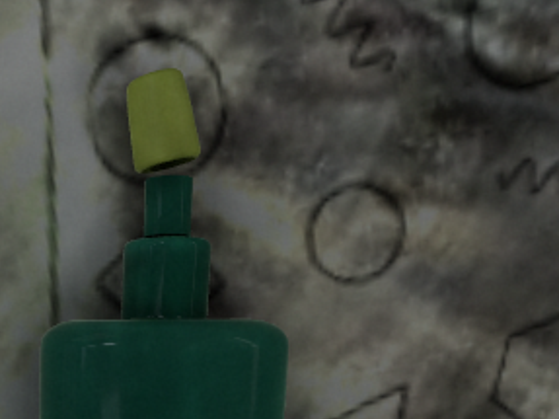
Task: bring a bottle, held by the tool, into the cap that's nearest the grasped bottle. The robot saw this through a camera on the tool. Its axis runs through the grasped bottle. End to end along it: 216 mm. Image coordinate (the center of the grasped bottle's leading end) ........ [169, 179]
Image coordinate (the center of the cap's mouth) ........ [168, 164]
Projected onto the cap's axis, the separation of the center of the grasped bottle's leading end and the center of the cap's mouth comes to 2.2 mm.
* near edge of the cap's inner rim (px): [167, 161]
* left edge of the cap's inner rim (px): [140, 171]
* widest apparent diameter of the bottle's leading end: 48 px
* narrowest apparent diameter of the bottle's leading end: 9 px
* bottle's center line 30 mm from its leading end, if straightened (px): [195, 340]
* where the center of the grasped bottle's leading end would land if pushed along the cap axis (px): [166, 167]
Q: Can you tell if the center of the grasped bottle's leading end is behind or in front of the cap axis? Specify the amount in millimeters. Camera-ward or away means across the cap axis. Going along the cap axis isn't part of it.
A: Unclear from this view: probably between 4.0 mm in front and 8.0 mm behind. I'd look again from closer, or from another side.
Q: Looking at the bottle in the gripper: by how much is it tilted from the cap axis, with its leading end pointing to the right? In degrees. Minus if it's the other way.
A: 12
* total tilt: 12 deg
